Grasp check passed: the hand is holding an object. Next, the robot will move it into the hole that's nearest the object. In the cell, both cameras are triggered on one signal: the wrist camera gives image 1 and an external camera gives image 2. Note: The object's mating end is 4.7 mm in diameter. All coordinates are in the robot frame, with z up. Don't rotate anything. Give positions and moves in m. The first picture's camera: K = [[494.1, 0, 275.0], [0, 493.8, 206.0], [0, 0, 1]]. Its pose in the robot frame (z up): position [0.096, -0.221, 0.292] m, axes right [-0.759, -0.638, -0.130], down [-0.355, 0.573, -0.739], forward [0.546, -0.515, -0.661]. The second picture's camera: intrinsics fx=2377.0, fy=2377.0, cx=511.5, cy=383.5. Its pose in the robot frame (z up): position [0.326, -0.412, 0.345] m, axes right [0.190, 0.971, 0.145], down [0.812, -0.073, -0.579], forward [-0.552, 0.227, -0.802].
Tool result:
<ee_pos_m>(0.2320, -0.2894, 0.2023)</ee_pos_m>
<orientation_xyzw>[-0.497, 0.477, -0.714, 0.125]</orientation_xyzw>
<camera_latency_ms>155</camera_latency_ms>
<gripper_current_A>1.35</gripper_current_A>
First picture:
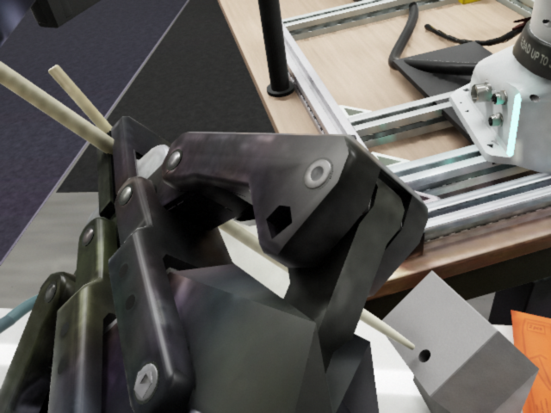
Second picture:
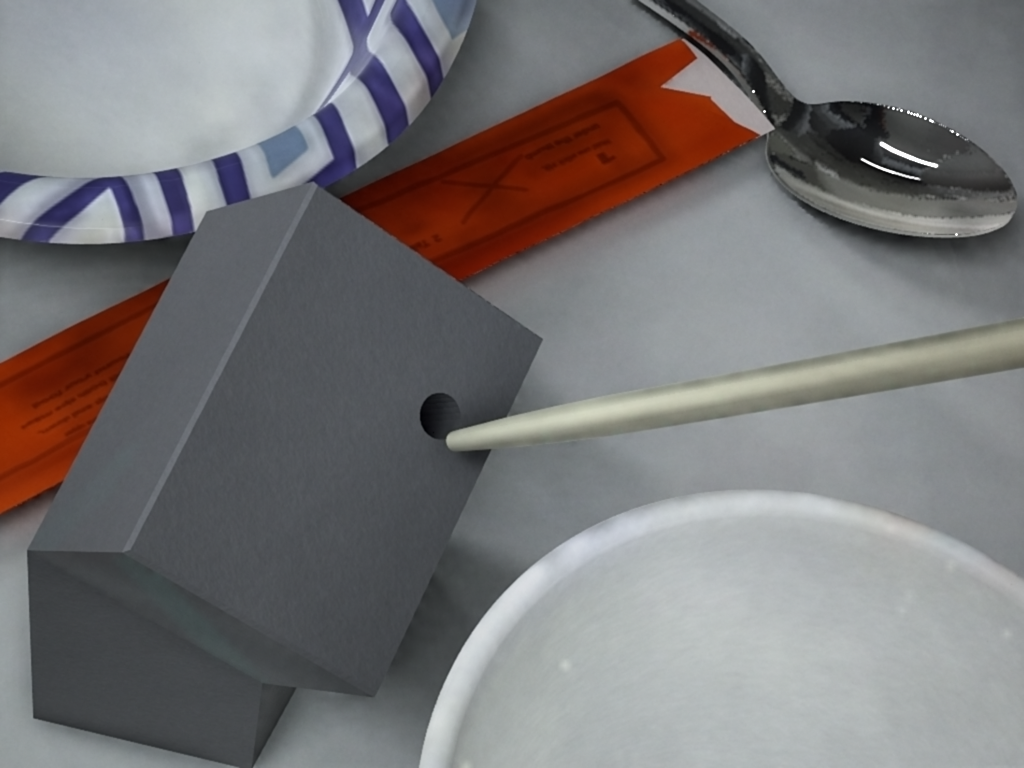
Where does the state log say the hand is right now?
(0.2320, -0.2894, 0.2023)
